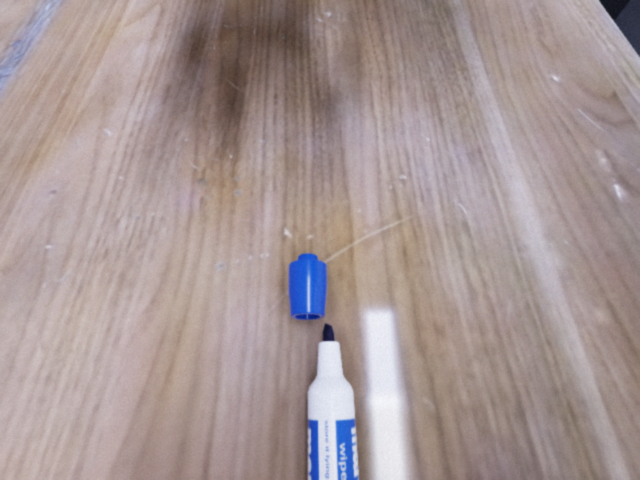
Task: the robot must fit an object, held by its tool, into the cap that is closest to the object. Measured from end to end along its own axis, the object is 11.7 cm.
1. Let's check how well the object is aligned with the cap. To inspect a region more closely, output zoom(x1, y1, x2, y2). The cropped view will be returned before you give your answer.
zoom(270, 300, 370, 400)
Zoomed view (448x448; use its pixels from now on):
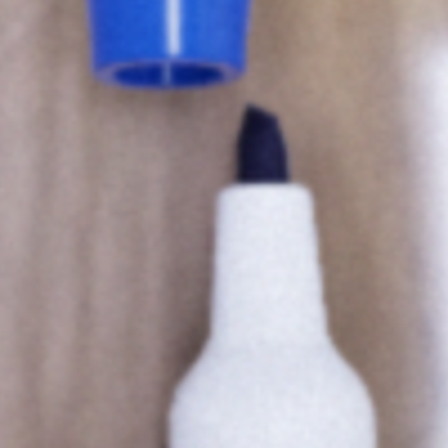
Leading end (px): [255, 99]
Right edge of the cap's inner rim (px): [223, 74]
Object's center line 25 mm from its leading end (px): [263, 382]
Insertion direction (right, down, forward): [-0.02, -0.90, 0.44]
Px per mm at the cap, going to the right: 10.3
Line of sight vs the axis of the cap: 79°
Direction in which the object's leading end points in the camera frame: [-0.02, -0.89, 0.45]
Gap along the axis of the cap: 2.1 mm
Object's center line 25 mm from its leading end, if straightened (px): [262, 382]

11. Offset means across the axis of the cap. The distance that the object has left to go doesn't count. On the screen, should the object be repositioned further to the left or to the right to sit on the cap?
It should be repositioned further to the left.

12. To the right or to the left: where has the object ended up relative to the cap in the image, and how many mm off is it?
To the right, 8.5 mm

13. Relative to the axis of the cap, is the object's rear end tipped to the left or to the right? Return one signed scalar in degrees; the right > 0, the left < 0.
0

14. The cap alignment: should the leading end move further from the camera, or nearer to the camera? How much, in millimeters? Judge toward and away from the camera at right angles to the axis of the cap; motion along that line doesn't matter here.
Nearer, 1.9 mm
